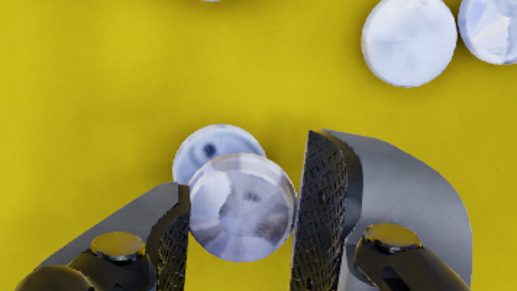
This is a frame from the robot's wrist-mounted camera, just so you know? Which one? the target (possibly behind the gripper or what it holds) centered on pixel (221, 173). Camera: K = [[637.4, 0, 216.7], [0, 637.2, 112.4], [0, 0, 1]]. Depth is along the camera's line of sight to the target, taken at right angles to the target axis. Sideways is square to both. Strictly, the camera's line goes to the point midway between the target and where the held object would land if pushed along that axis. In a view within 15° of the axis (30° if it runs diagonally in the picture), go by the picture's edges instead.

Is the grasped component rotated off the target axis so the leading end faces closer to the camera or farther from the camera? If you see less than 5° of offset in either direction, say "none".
none
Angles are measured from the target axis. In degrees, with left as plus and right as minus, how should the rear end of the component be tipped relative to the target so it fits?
-10°
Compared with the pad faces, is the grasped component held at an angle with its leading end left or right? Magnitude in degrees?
0°
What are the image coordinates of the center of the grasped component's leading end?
[240, 203]
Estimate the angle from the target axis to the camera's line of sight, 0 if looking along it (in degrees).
19
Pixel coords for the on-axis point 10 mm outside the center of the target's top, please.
[226, 185]
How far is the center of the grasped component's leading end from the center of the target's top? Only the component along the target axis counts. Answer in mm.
26 mm
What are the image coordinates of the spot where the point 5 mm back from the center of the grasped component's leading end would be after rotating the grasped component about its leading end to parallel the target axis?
[244, 211]
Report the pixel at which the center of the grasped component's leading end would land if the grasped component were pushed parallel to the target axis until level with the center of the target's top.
[225, 169]
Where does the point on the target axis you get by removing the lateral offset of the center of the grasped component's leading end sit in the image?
[235, 208]
